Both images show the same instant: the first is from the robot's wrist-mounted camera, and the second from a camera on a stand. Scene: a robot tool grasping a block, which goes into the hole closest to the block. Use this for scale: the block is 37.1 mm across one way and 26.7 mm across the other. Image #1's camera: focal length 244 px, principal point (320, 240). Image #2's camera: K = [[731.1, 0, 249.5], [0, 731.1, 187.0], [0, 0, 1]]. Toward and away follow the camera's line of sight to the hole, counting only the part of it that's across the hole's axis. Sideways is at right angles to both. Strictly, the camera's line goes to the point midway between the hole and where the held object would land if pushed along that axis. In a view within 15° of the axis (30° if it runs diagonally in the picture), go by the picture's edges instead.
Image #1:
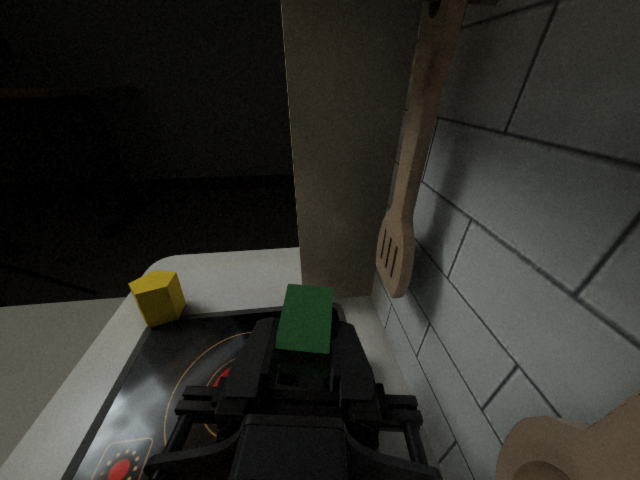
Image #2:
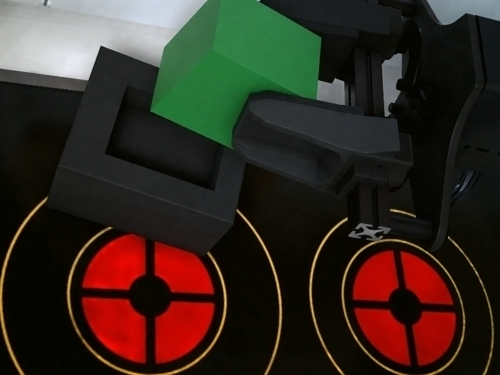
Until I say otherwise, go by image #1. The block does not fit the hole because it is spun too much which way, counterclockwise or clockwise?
counterclockwise
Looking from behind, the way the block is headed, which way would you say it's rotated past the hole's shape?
Counterclockwise.
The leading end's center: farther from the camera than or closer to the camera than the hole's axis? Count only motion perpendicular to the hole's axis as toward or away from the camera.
closer
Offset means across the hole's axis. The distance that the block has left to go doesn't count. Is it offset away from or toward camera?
Toward
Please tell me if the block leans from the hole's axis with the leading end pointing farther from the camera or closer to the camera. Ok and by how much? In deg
13° farther
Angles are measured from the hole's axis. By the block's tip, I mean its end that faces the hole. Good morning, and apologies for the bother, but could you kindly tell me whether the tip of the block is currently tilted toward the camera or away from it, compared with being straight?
Away
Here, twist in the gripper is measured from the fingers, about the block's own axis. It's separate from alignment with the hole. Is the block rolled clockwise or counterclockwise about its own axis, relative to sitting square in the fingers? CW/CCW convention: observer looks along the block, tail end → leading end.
clockwise
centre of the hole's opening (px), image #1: (305, 357)
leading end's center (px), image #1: (308, 344)
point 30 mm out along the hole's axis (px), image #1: (304, 330)
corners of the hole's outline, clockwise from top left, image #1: (291, 330), (329, 335), (322, 390), (276, 383)
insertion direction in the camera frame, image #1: [0.00, 0.84, 0.54]
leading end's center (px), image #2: (205, 101)
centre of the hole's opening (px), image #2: (170, 137)
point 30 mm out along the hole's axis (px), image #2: (195, 94)
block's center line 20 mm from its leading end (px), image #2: (237, 73)
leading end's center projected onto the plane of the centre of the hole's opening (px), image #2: (185, 134)
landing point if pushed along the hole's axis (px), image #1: (309, 364)
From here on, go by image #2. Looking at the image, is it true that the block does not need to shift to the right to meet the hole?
Yes
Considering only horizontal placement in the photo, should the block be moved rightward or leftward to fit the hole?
It should be moved leftward.
